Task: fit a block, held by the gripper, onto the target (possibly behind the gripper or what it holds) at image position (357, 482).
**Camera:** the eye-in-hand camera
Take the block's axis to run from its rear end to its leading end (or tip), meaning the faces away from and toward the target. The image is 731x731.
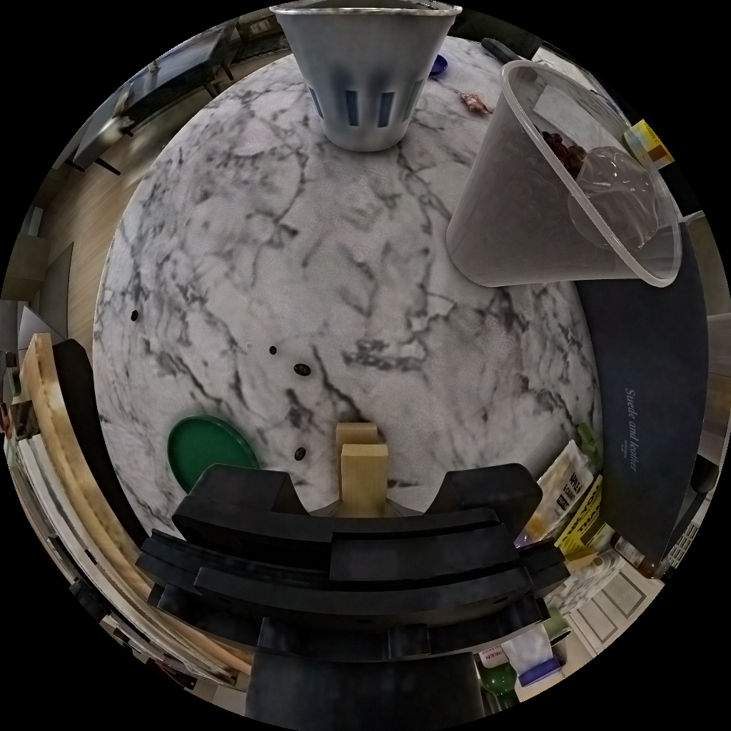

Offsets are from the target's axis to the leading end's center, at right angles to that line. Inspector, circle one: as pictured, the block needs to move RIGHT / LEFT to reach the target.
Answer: Left
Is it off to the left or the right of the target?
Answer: right
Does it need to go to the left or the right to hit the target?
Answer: left
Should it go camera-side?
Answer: Yes.
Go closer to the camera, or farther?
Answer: Closer.
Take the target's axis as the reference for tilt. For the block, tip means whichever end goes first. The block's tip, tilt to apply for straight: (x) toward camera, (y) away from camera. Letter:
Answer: y
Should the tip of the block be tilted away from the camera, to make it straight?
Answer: Yes
